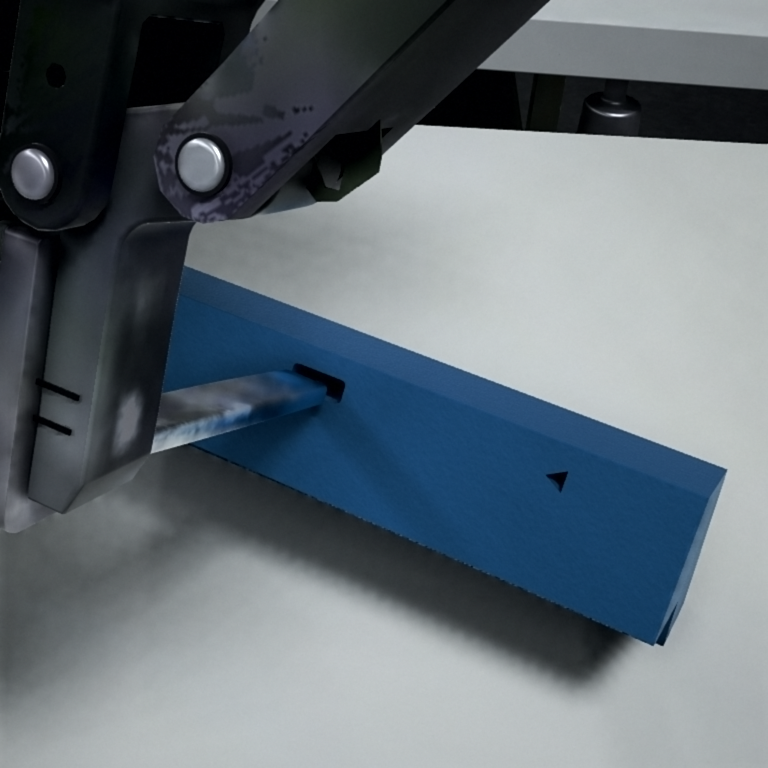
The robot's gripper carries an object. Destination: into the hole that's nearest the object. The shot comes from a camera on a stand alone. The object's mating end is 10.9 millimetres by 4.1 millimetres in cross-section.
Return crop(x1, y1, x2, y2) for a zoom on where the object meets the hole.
crop(230, 310, 390, 470)
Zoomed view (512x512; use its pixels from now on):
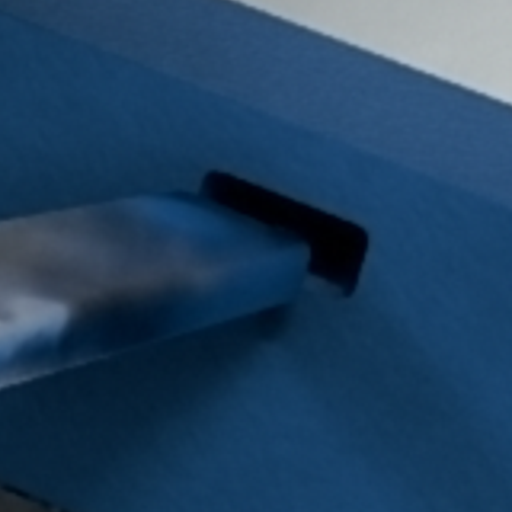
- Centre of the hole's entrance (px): x=277, y=235
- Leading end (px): x=240, y=243
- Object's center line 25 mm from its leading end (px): x=33, y=297
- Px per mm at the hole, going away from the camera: 14.6
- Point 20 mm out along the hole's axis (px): x=122, y=272
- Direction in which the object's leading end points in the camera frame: [0.39, -0.12, 0.91]
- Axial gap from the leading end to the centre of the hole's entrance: 1.7 mm
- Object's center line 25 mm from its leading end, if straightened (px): x=35, y=291
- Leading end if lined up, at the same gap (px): x=265, y=238
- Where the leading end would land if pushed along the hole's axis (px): x=252, y=240
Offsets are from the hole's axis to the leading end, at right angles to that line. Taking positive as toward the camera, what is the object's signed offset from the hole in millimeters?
-1.8 mm
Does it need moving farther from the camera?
No.
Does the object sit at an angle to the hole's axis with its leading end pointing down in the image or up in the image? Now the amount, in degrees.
Up, 1 deg
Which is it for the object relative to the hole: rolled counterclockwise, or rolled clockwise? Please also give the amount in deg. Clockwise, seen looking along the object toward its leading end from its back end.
Clockwise, 1 deg
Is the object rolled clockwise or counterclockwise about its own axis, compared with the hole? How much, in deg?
Clockwise, 1 deg
